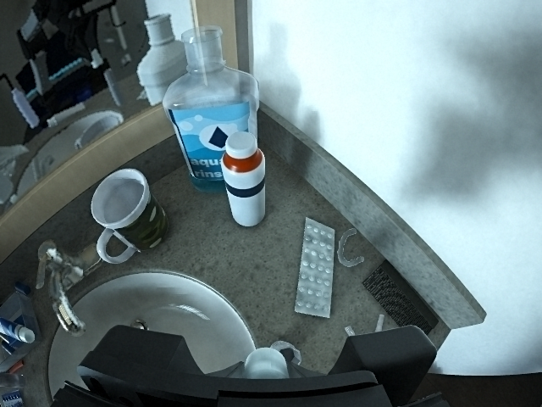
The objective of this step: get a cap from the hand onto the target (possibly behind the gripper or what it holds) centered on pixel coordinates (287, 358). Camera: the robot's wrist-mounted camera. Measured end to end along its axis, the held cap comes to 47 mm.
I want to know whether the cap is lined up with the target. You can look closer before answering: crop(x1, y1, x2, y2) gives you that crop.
crop(190, 267, 330, 407)
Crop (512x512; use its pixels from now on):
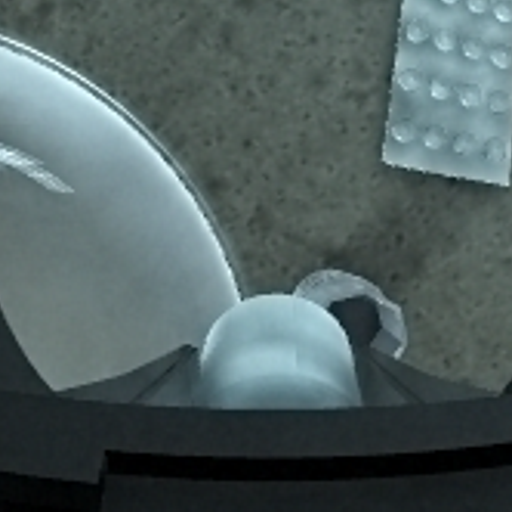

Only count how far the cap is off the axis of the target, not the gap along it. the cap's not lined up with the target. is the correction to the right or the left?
to the right

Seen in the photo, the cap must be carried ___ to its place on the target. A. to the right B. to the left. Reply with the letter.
A

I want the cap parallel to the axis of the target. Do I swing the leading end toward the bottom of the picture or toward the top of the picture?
Down

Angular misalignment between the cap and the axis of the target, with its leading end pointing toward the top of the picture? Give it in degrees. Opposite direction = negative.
15
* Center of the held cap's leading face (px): (276, 355)
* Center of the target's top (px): (358, 335)
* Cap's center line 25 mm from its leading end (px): (277, 403)
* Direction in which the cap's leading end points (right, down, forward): [-0.02, 0.29, 0.96]

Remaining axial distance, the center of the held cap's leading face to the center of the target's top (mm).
Hard to tell when looking along the axis: probably 16 to 39 mm. A side view would settle it.
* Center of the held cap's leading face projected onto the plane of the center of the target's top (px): (276, 340)
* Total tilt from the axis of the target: 15 degrees
